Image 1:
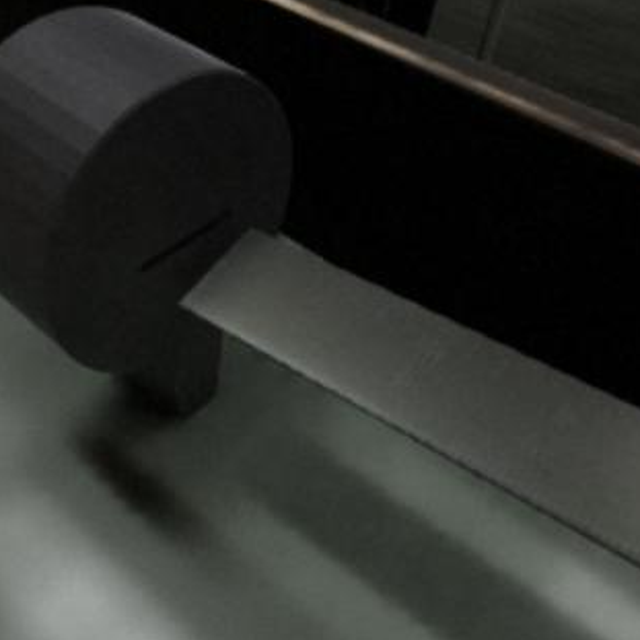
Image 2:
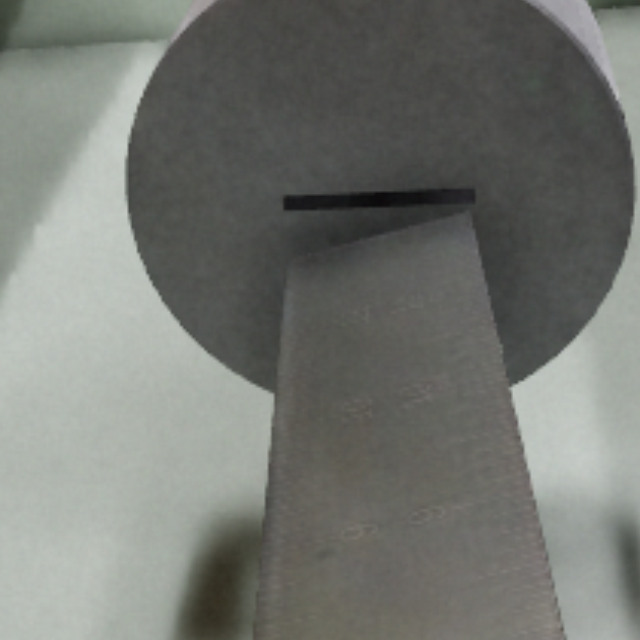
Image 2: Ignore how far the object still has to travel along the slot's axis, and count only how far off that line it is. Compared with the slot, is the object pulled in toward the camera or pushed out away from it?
Pushed out
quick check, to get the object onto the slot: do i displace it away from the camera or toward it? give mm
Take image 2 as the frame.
toward the camera, 2 mm
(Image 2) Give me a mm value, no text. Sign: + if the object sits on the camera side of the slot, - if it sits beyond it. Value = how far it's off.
-2
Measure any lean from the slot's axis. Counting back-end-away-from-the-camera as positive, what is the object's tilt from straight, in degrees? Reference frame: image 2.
-5 degrees
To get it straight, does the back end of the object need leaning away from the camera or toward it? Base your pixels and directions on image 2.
Away from the camera
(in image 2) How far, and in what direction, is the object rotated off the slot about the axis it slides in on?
11 degrees counterclockwise
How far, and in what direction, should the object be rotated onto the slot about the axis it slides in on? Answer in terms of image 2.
11 degrees clockwise
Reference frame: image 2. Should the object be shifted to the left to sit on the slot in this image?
Yes
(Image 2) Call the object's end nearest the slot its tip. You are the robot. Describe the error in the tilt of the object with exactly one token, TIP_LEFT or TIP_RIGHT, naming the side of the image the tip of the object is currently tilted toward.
TIP_LEFT
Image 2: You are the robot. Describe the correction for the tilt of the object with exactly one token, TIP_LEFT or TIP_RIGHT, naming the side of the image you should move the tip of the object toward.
TIP_RIGHT
